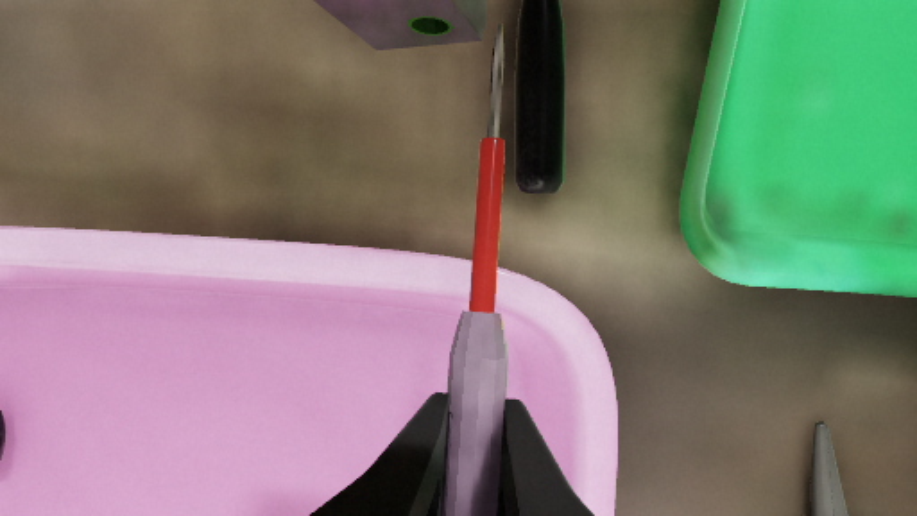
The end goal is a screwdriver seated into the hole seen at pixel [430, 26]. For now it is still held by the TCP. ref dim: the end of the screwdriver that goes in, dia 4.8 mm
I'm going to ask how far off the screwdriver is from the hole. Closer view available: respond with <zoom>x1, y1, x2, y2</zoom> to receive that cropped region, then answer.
<zoom>380, 0, 640, 260</zoom>
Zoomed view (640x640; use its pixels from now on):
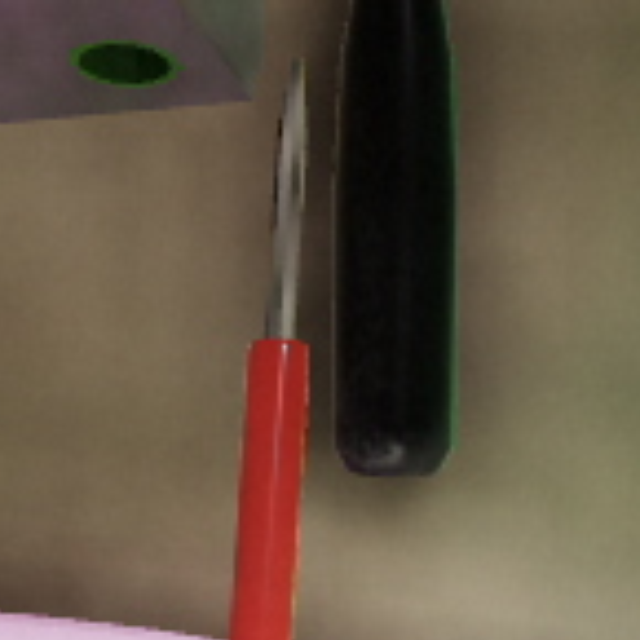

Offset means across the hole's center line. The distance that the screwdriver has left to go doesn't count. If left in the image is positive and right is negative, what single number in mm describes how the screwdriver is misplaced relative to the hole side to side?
-13.3 mm

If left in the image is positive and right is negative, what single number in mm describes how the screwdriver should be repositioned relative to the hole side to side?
+13.3 mm

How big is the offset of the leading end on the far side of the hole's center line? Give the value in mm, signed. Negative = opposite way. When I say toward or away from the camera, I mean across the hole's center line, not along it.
-2.5

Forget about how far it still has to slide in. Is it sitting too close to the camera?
Yes
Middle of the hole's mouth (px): (124, 64)
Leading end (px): (296, 62)
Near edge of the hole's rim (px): (122, 44)
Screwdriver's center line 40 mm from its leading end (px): (263, 581)
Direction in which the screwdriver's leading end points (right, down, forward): [0.07, -1.00, 0.05]
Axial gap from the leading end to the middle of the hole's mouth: 0.0 mm
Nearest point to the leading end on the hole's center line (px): (124, 65)
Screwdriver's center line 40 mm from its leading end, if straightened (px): (267, 582)
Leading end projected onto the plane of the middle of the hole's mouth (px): (296, 61)
